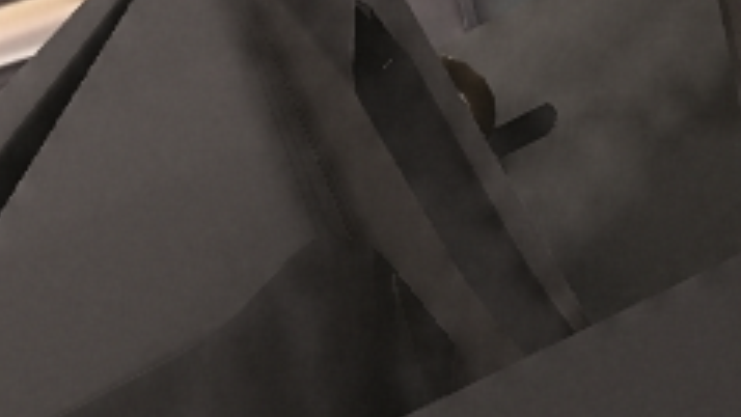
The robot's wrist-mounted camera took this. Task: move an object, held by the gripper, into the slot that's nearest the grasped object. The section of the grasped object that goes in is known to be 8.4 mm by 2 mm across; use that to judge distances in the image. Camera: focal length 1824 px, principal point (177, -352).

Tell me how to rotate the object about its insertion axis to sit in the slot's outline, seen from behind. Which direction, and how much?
Clockwise, 17 degrees
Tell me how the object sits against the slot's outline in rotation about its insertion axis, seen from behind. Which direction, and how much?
Counterclockwise, 17 degrees
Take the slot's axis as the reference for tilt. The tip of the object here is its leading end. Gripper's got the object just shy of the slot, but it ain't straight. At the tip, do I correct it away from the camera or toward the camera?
Away
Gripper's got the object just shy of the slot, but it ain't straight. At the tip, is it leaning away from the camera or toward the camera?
Toward
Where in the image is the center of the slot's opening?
(498, 142)
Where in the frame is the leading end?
(472, 158)
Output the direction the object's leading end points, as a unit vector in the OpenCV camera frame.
[0.61, 0.79, 0.08]
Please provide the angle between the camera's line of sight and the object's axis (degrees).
67
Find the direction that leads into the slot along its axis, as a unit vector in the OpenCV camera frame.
[0.62, 0.74, 0.27]
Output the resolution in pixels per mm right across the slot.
14.0
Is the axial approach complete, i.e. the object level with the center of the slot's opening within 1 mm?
yes
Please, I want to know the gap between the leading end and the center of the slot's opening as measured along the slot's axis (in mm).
0
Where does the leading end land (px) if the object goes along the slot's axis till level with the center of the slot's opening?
(476, 161)
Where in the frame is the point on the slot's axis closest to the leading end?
(495, 138)
